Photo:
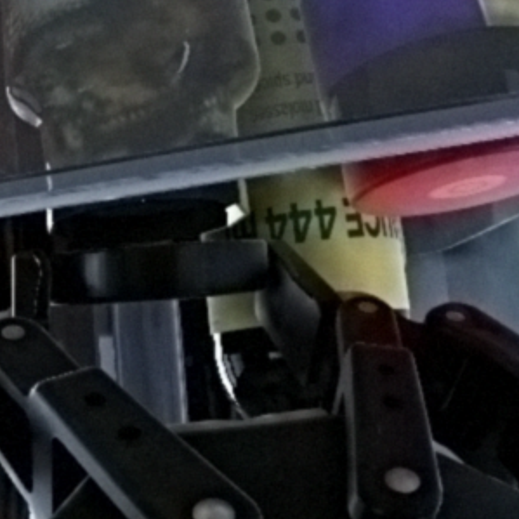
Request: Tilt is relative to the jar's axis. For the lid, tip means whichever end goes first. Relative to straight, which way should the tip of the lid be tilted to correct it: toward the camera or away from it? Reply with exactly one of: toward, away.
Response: away
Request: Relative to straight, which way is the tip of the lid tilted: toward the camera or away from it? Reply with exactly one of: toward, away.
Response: toward
